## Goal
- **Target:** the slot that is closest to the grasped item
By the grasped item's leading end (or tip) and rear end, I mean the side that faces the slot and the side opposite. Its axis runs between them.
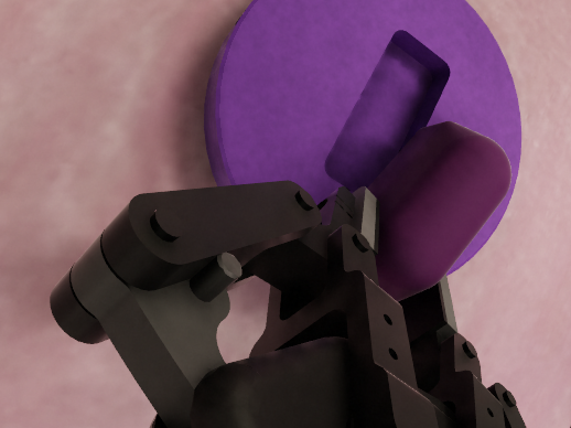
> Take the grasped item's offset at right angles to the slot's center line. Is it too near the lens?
Yes
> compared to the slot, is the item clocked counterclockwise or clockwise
clockwise
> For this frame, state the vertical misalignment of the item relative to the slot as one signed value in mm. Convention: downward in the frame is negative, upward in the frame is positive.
-34 mm
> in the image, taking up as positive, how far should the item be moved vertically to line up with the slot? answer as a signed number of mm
+34 mm
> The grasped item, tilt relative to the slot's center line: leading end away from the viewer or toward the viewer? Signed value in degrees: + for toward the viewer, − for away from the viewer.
-3
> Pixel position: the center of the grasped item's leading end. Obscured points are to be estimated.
(396, 210)
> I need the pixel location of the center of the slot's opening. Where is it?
(392, 114)
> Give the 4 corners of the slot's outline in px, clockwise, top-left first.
(398, 24), (453, 68), (385, 212), (319, 170)
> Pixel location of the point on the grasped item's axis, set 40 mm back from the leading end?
(459, 210)
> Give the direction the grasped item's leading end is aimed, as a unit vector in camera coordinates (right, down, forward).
[-0.41, 0.05, 0.91]
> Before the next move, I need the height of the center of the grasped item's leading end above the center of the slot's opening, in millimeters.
2 mm
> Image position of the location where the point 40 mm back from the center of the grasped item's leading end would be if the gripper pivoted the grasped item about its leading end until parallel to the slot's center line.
(464, 208)
